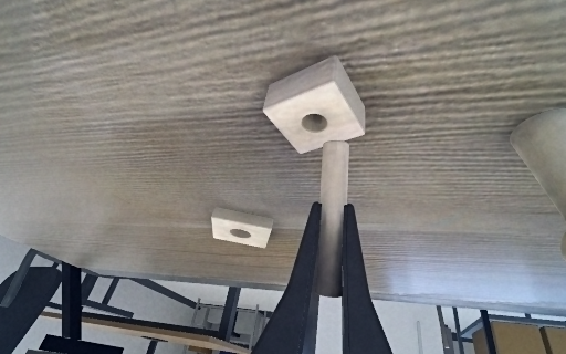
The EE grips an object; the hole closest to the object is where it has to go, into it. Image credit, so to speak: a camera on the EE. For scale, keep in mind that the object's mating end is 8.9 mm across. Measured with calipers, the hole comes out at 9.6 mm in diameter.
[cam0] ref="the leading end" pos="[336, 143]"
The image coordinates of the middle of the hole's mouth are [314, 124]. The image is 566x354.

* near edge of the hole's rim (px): [314, 114]
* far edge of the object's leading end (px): [334, 146]
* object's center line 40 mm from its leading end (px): [331, 264]
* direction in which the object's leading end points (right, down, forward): [0.06, -0.99, 0.15]
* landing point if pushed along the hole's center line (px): [337, 115]
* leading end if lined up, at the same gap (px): [310, 151]

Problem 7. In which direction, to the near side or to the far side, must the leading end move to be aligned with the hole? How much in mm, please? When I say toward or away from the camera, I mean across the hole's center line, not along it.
far side, 5 mm

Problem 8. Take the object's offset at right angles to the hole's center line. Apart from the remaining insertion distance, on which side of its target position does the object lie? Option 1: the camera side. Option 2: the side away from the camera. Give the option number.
1

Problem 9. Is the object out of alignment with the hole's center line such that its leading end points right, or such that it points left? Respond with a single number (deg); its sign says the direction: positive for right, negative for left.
-2.7

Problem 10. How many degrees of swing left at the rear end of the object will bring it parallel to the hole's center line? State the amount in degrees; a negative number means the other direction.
+2.7

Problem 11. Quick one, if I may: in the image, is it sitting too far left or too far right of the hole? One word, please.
right

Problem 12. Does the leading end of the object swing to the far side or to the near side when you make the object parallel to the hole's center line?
far side
